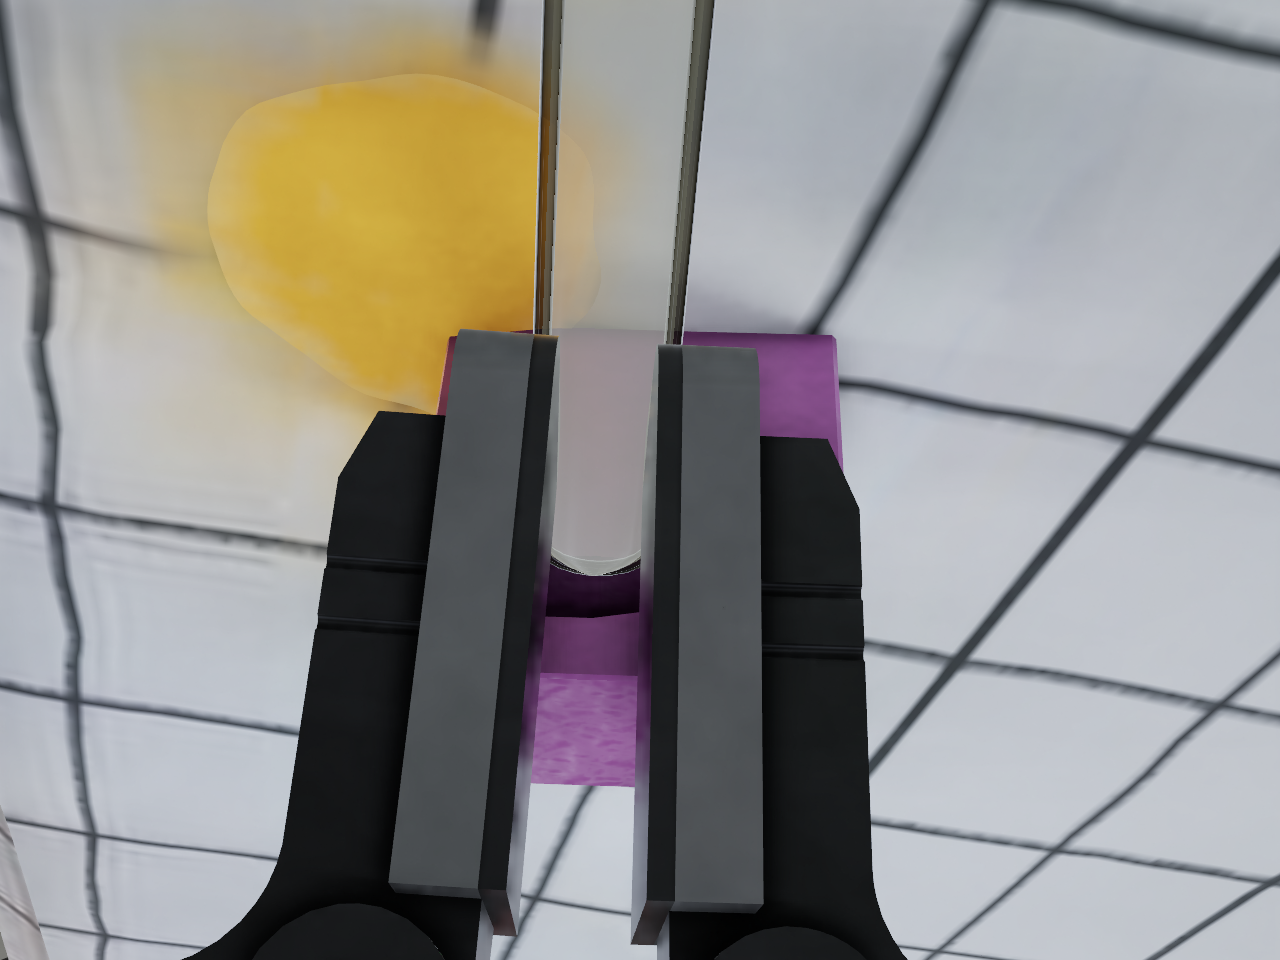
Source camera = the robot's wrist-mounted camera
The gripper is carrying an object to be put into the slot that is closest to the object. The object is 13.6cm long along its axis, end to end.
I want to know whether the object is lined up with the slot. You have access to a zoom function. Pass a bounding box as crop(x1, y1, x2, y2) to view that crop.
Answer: crop(290, 270, 780, 760)
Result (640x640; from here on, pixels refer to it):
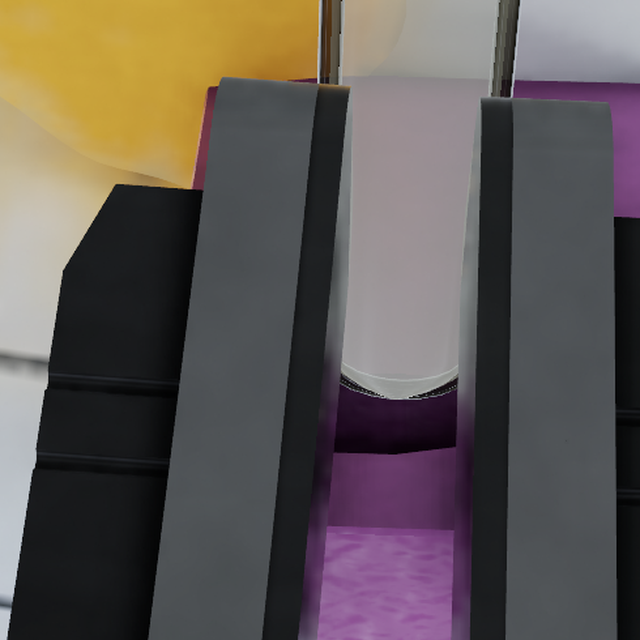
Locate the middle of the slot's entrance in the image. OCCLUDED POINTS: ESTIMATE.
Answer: (366, 412)
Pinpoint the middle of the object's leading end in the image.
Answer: (395, 396)
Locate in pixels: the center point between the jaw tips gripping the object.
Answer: (404, 280)
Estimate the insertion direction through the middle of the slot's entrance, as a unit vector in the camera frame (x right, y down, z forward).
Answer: [0.00, 0.62, 0.79]
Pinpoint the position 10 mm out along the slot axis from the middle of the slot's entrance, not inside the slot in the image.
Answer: (359, 323)
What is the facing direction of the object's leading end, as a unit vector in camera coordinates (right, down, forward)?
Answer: [-0.06, 0.62, 0.79]
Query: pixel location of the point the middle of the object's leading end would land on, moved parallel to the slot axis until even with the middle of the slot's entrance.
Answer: (396, 417)
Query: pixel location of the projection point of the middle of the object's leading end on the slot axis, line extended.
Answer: (364, 391)
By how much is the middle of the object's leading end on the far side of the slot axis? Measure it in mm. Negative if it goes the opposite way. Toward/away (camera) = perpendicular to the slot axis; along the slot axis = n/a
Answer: -0.6
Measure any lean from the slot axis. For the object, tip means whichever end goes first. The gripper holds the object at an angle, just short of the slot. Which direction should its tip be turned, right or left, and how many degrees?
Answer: Right, 4 degrees
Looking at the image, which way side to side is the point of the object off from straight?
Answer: Left
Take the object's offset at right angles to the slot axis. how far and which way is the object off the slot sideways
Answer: 2.0 mm right
